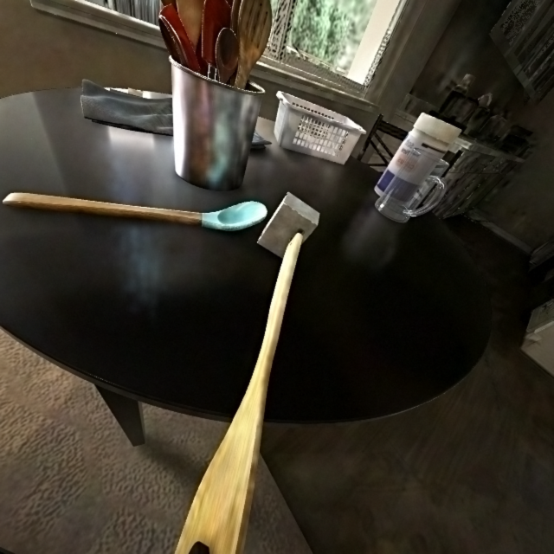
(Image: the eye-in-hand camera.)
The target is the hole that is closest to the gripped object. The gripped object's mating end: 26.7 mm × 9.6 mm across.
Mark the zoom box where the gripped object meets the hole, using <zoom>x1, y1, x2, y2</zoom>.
<zoom>240, 200, 340, 300</zoom>
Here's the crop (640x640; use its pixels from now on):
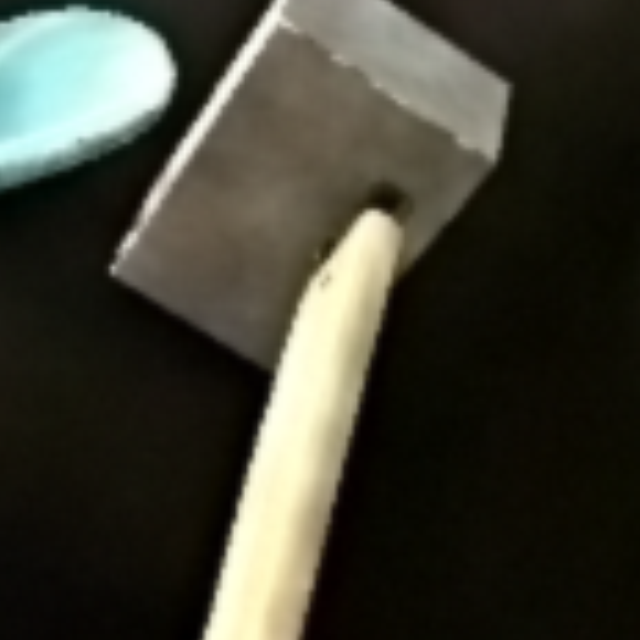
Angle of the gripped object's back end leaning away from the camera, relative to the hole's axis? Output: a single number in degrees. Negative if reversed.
0
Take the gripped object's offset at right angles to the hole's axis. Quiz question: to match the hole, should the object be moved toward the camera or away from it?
Away from it
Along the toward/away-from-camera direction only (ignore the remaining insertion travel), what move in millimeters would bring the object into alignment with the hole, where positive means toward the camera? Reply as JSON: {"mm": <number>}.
{"mm": -5}
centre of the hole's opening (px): (363, 233)
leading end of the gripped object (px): (354, 258)
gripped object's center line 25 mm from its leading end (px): (336, 329)
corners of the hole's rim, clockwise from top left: (378, 174), (420, 201), (348, 289), (308, 264)
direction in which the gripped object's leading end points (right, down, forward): [0.20, -0.65, 0.73]
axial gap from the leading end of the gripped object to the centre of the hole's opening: 18 mm
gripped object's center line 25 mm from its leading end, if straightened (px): (334, 328)
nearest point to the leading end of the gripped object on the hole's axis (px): (350, 280)
